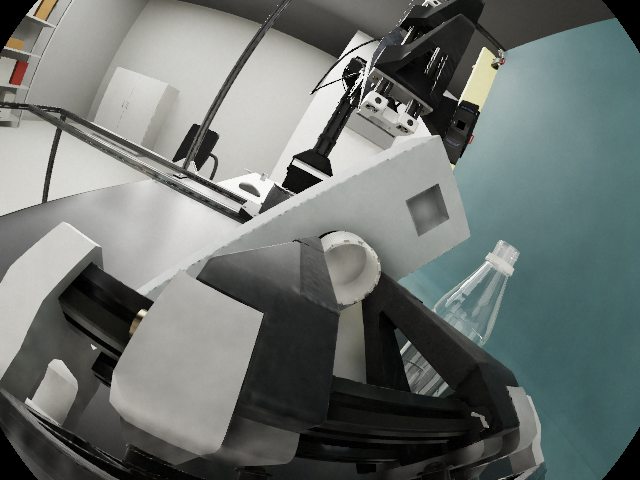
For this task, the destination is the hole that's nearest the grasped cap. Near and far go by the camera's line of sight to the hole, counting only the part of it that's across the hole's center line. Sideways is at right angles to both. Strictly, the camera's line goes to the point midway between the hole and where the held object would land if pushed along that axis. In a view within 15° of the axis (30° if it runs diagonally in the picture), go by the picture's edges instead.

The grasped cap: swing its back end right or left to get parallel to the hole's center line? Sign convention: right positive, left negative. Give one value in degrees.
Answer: -1
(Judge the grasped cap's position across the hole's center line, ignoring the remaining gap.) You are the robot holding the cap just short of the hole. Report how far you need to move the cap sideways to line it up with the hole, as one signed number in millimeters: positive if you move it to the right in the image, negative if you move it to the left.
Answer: -1 mm
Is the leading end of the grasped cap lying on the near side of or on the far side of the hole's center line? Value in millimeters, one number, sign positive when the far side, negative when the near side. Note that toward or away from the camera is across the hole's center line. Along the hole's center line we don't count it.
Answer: -1
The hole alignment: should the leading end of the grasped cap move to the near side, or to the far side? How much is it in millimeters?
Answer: far side, 1 mm
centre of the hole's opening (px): (336, 259)
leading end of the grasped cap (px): (339, 259)
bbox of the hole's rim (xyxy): [305, 230, 365, 286]
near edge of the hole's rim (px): (323, 233)
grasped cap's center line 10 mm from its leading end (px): (343, 267)
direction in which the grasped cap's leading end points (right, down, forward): [-0.13, -0.29, 0.95]
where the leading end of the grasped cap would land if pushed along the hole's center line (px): (338, 257)
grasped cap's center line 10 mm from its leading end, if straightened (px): (343, 267)
